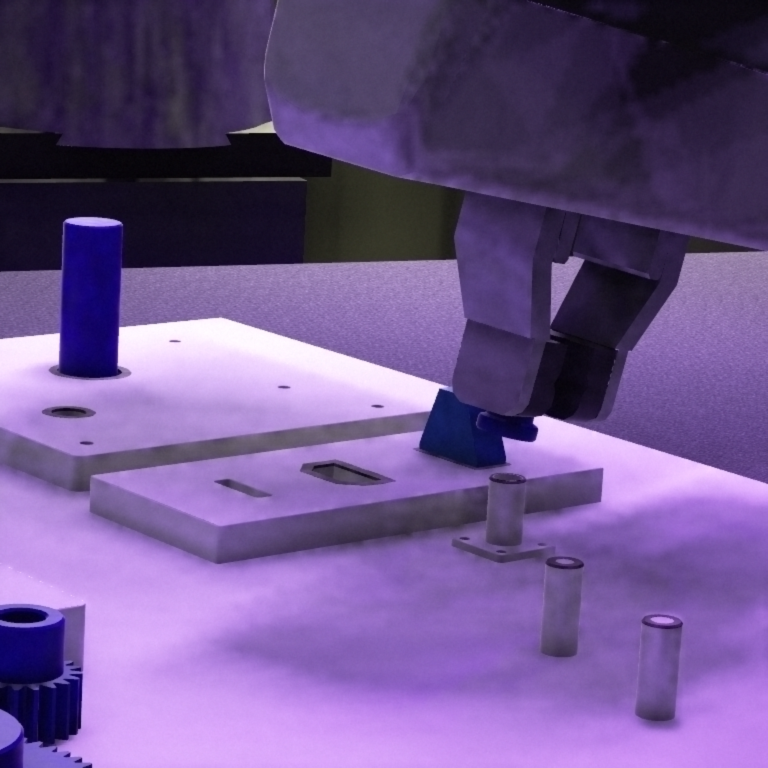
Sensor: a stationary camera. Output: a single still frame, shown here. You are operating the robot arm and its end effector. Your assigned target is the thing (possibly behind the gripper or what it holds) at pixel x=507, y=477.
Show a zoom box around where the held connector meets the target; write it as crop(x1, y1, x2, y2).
crop(430, 390, 530, 490)
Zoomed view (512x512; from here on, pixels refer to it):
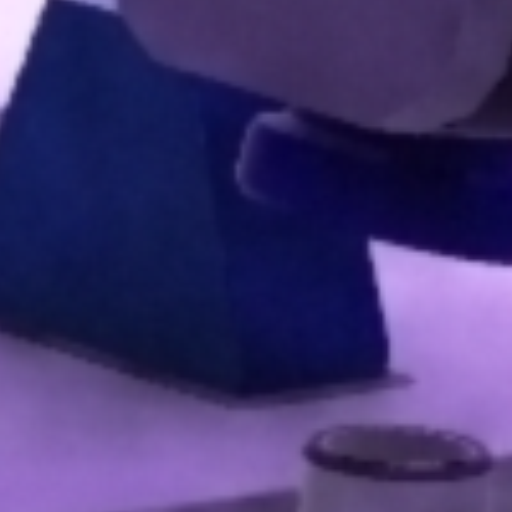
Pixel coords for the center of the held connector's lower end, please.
(386, 226)
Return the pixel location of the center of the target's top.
(398, 445)
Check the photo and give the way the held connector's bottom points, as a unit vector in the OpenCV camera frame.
[-0.24, 0.96, 0.10]
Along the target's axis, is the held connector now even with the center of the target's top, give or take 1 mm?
No
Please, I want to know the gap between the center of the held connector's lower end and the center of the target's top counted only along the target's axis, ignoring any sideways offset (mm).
10.2 mm
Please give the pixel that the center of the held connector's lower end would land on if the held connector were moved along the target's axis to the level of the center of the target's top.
(371, 453)
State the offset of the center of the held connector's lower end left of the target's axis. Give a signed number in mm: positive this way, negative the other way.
1.2
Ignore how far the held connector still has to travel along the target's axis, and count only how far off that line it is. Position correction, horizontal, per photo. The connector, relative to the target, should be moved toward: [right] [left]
Right
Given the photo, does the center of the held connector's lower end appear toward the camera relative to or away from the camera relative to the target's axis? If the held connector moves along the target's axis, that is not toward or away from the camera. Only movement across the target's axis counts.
Toward
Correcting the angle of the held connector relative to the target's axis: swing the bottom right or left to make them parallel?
Right
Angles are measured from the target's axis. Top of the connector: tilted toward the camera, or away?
Away
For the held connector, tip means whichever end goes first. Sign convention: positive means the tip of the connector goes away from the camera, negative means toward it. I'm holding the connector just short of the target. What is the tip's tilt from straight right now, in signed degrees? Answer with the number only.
-6.7
